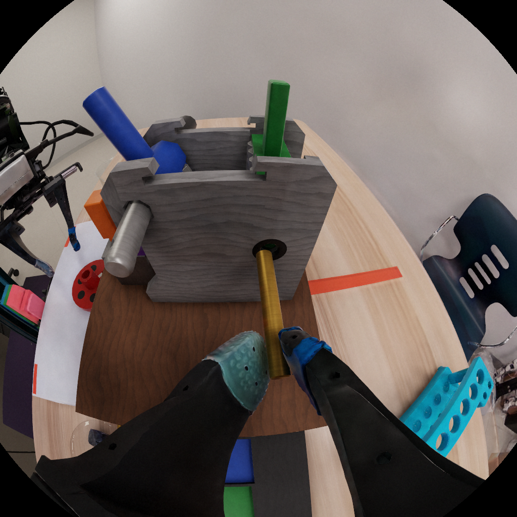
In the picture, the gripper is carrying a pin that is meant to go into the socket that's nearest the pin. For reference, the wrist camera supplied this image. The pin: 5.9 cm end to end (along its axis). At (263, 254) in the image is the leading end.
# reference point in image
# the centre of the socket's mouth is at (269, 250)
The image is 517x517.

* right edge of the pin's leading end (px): (271, 253)
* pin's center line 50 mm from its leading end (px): (277, 354)
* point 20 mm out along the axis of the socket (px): (273, 284)
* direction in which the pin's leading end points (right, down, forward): [-0.09, -0.79, 0.61]
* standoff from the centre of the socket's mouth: 3 mm
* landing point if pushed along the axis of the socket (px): (263, 248)
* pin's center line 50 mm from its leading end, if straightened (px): (271, 356)
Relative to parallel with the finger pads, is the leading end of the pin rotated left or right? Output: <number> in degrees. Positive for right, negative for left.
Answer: -1
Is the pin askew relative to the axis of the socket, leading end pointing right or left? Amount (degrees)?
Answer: left, 2 deg
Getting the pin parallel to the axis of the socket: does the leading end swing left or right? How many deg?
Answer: right, 2 deg
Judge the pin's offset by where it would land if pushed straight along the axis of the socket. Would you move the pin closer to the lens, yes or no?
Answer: No
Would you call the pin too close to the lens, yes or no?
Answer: Yes
